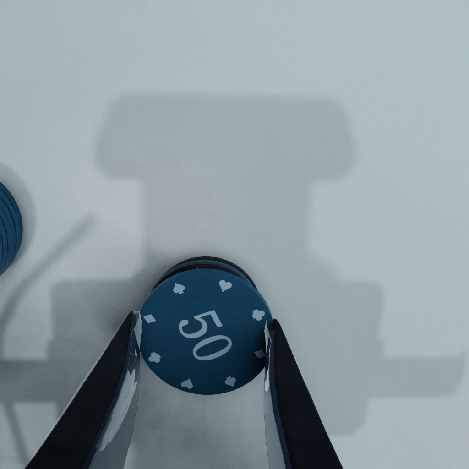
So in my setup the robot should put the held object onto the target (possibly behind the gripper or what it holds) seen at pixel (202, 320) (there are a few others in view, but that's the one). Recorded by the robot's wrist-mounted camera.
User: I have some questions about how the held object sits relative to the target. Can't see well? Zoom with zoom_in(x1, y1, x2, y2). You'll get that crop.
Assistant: zoom_in(40, 170, 310, 440)
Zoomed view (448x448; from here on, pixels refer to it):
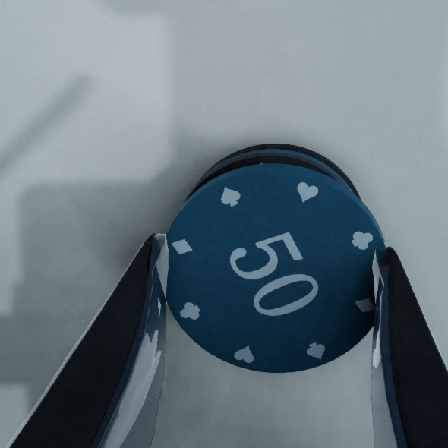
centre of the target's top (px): (270, 250)
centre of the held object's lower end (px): (275, 267)
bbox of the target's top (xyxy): [171, 157, 367, 338]
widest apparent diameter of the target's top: 197 px
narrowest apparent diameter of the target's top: 180 px
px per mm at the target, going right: 5.1
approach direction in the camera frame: [-0.07, -0.23, 0.97]
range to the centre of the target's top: 15.8 cm
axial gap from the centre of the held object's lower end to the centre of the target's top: 19.6 mm
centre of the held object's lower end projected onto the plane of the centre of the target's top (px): (275, 224)
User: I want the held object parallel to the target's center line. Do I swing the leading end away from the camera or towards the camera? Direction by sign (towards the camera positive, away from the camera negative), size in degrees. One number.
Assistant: -5
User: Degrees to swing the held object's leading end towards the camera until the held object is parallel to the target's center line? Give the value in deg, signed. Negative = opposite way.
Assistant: -5
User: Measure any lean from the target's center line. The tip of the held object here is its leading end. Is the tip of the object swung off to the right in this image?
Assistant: Yes.
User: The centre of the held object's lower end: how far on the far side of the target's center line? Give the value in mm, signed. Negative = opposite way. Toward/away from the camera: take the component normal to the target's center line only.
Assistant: -5.3
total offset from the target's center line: 5.4 mm
